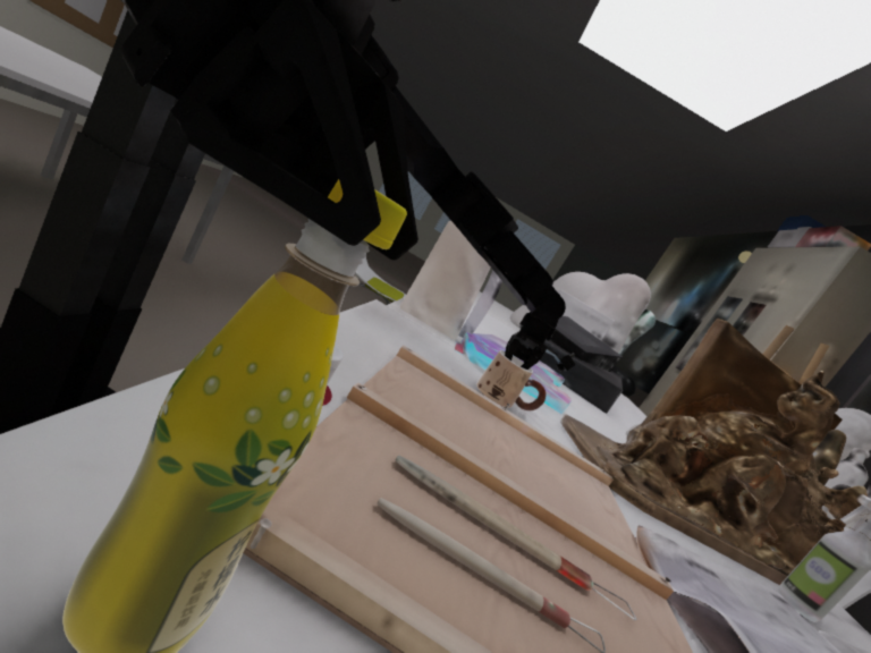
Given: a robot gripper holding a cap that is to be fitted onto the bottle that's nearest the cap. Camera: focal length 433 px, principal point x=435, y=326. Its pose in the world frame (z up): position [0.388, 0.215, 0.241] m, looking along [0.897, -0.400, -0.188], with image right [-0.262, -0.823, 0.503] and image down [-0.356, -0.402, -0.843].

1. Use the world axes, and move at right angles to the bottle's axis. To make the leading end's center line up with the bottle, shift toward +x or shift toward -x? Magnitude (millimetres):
Unclear from this view: probably between 11 mm -x and 0 mm. I'd look again from closer, or from another side.

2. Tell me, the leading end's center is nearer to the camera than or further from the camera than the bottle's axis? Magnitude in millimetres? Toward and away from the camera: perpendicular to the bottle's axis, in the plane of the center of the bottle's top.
Can't tell exactly from this view: probably between 3 mm nearer and 16 mm further. A closer look or another angle would help.

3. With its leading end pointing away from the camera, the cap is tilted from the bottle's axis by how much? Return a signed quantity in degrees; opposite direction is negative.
1

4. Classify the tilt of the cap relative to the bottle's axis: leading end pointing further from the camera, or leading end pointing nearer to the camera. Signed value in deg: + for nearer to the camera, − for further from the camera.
-1

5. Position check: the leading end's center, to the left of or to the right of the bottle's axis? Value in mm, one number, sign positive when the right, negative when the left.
5

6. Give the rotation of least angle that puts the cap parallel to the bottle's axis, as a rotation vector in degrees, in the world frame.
[-1, 1, 0]

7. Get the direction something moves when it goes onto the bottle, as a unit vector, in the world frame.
[0.00, 0.00, -1.00]
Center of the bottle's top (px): x=341, y=230
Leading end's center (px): x=355, y=230
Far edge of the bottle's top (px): x=343, y=227
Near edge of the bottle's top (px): x=339, y=233
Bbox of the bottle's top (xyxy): [311, 213, 370, 246]
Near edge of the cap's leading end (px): x=353, y=234
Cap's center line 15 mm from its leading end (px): x=373, y=197
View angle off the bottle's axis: 84°
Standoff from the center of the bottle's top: 2 mm
